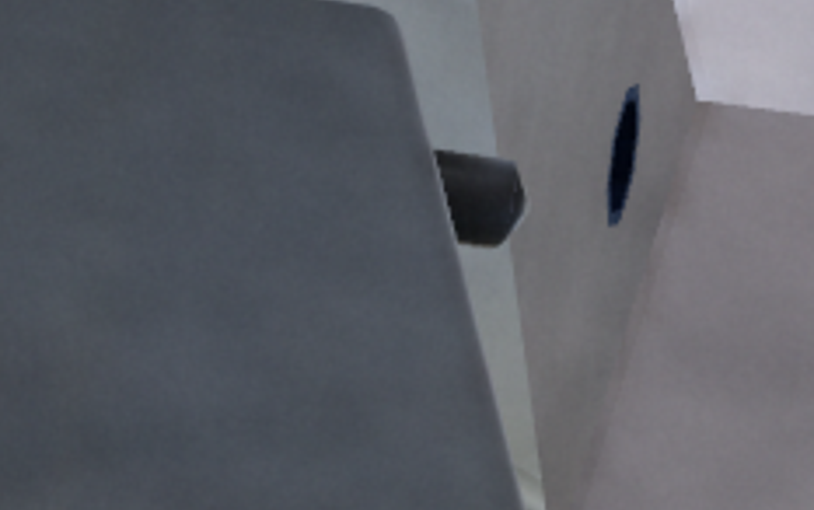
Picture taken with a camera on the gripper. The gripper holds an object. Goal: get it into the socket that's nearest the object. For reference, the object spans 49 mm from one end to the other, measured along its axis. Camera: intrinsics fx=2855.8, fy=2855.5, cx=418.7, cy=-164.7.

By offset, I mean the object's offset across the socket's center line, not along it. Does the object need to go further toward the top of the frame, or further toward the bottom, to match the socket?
Further toward the top

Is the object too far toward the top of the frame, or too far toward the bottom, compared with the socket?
Too far toward the bottom

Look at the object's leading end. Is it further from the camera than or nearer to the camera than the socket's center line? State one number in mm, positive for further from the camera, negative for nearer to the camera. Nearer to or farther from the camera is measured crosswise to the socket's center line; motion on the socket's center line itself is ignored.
-7

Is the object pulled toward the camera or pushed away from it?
pulled

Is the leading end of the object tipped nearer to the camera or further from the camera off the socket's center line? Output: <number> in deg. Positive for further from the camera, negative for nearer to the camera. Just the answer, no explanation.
+7

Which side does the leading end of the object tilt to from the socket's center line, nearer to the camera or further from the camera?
Further

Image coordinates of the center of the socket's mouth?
[623, 155]

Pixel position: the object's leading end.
[533, 208]

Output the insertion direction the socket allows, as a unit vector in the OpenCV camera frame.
[0.98, 0.14, 0.16]

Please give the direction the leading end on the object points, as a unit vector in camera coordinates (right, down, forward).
[0.95, 0.16, 0.27]
